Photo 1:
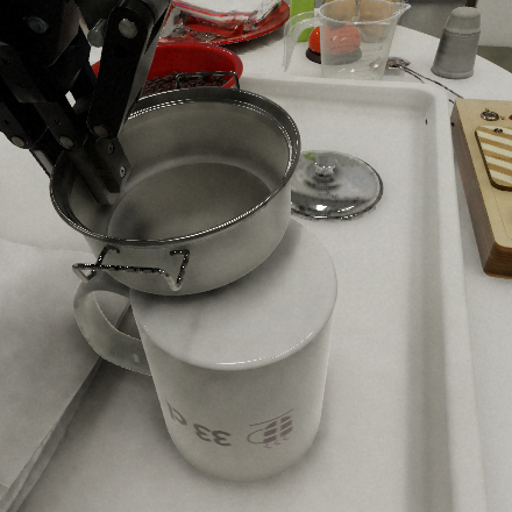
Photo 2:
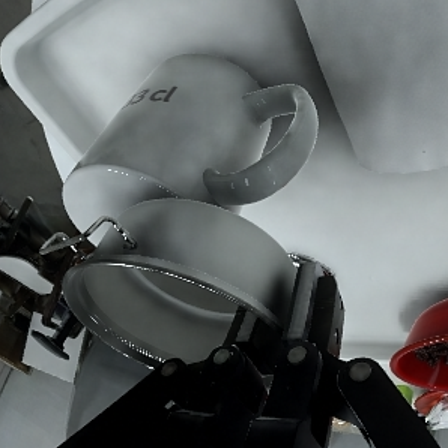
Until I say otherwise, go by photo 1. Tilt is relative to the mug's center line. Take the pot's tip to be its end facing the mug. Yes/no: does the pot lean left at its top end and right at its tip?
yes
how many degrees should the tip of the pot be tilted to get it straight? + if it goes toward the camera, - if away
+2°
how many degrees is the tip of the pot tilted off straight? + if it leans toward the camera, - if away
-2°
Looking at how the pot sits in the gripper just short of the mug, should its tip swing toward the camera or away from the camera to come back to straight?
Its tip should swing 2° toward the camera.
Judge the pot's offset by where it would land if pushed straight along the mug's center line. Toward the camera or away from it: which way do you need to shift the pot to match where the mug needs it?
Toward
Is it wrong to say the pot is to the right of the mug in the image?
Yes
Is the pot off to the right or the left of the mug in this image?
The left
